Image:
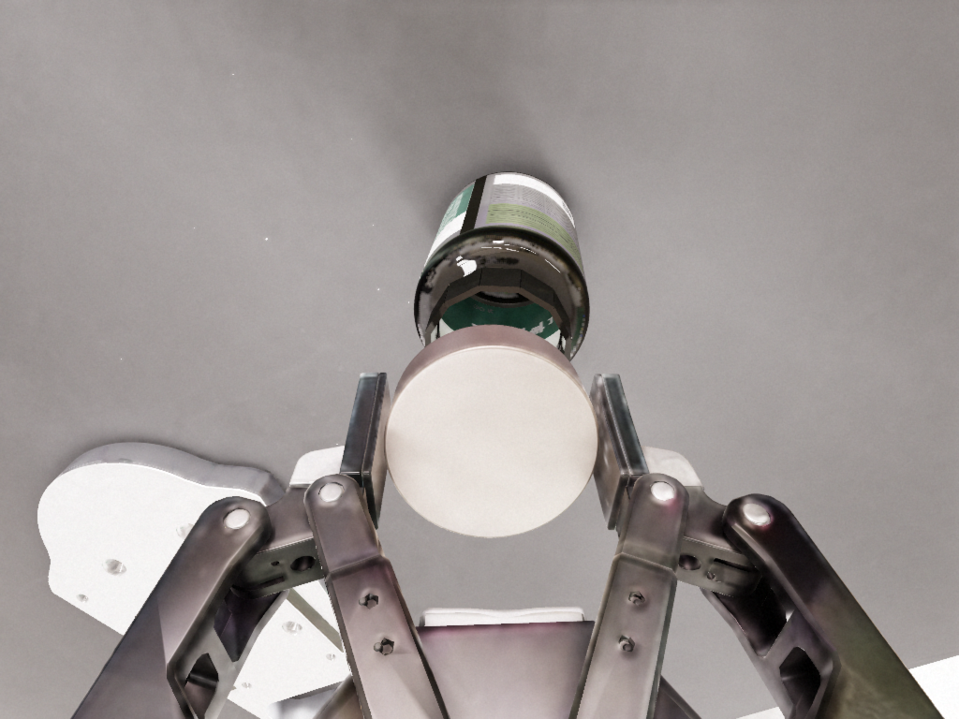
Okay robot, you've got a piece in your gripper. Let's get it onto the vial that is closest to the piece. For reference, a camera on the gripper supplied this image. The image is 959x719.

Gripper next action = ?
Swing the piece's rear end 4 degrees to the left and 10 degrees away from the viewer, pivoting on its leading end. Move the piece 2.0 mm toward the viewer. Then guide it straight on.
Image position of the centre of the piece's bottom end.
(489, 417)
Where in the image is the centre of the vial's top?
(497, 353)
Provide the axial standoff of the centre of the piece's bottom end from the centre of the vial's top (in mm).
32.8 mm
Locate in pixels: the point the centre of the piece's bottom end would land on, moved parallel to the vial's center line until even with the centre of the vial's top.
(495, 358)
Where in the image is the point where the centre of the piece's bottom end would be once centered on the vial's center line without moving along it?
(491, 411)
